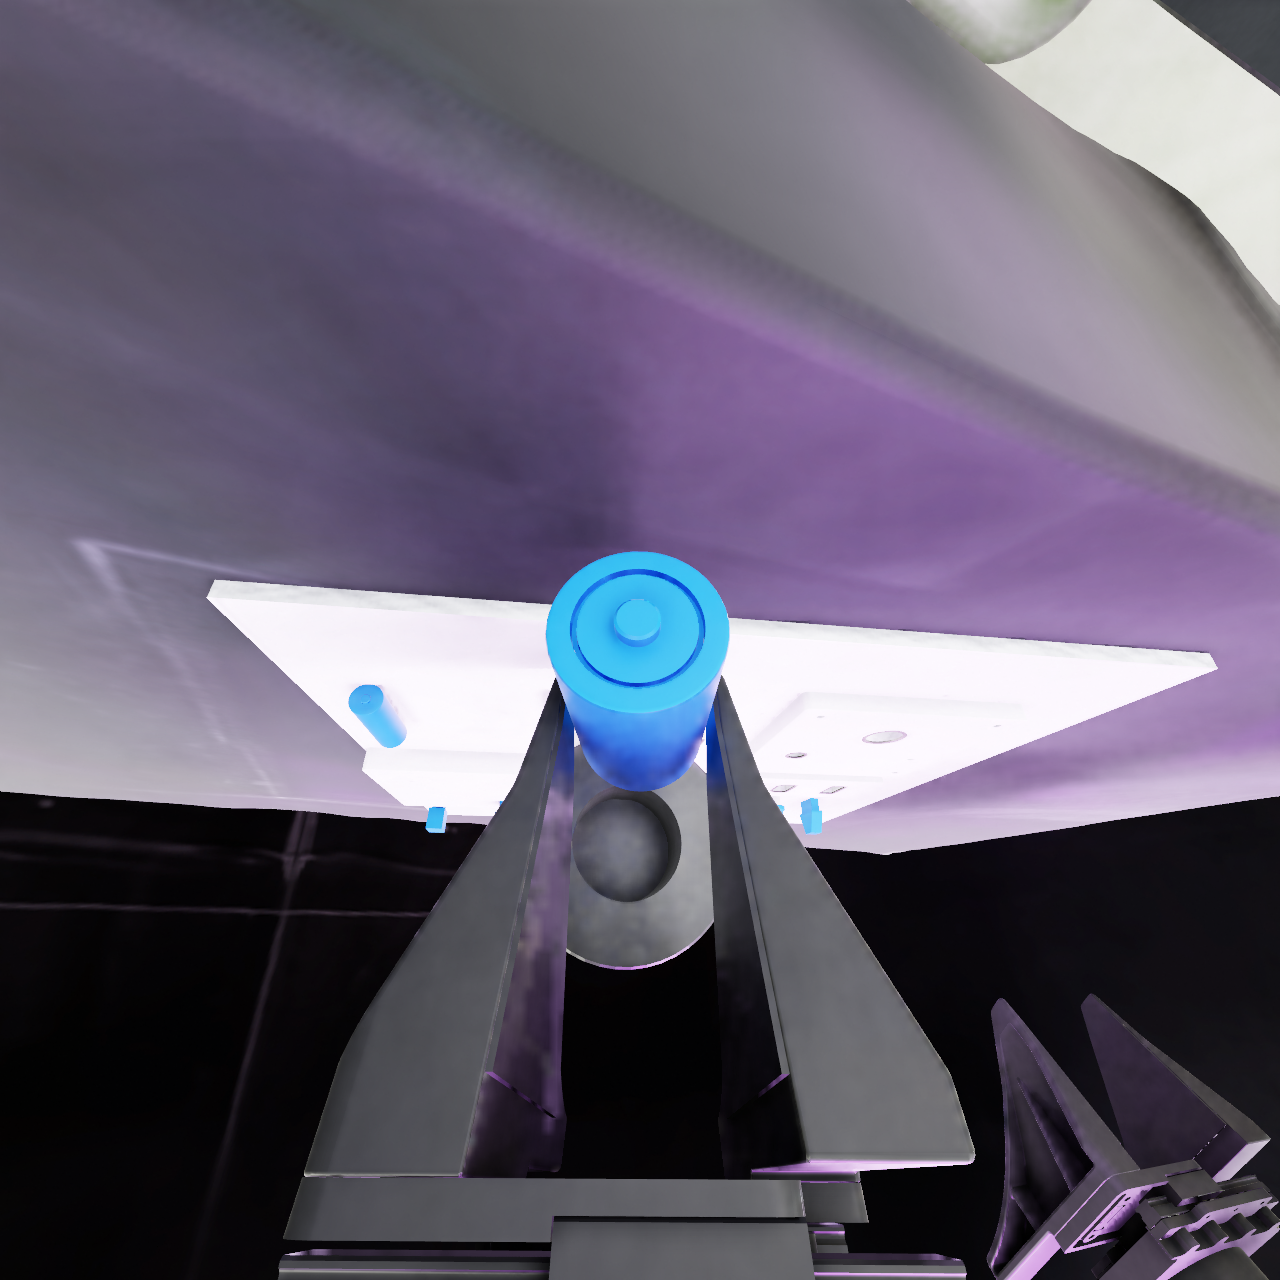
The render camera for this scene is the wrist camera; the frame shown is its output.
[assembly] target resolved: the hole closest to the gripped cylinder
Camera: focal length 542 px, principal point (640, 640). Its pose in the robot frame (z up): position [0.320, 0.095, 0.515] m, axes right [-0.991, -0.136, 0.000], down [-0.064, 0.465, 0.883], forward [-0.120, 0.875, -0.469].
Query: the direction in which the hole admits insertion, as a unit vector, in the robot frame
[0.00, 1.00, 0.00]
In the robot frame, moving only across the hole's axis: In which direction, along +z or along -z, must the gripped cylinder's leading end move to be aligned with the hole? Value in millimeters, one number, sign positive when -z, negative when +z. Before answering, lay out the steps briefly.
Move right ≈ 1.1 mm, along [-1.00, 0.00, 0.00]
Move toward the bottom of the picture ≈ 23.1 mm, along [0.00, 0.00, 1.00]
z: 1.1 × 0.0 + 23.1 × 1.0 = 23.1 mm
Final answer: -23.1
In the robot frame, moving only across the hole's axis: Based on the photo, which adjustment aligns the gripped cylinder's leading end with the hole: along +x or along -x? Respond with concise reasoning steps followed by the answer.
Move right ≈ 1.1 mm, along [-1.00, 0.00, 0.00]
Move toward the bottom of the picture ≈ 23.1 mm, along [0.00, 0.00, 1.00]
x: 1.1 × -1.0 + 23.1 × 0.0 = -1.1 mm
Final answer: -x
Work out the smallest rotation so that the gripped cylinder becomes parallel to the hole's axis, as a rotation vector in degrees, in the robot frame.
[0, 0, -9]
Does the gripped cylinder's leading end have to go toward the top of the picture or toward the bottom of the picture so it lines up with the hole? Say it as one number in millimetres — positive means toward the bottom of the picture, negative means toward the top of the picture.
23.1
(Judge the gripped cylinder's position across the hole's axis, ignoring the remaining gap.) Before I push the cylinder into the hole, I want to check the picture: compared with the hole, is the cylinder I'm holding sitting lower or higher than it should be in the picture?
higher
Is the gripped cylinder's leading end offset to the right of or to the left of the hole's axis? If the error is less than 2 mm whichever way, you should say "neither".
neither
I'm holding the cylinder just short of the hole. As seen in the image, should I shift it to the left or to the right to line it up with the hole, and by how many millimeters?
To the right, 1.1 mm
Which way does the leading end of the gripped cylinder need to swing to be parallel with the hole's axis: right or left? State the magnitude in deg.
9 deg left
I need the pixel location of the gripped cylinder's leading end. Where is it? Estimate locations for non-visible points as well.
(640, 730)
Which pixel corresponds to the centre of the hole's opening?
(627, 840)
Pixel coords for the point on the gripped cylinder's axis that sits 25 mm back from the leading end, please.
(639, 695)
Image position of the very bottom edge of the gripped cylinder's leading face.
(640, 792)
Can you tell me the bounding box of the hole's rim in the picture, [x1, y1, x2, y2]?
[572, 785, 681, 902]
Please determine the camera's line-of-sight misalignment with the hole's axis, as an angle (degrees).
10
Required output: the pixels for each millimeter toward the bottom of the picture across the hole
3.4
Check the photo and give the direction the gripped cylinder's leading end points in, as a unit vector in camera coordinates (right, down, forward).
[0.01, 0.47, 0.88]
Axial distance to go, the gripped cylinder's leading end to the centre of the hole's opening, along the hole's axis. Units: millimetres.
Can't tell exactly from nearly end-on: roughly 23 to 42 mm. A side view would help.
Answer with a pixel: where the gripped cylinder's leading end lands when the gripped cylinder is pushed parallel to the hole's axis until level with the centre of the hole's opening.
(625, 766)
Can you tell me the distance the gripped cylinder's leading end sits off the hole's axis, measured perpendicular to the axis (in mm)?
23.1
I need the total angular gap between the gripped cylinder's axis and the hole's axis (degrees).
9
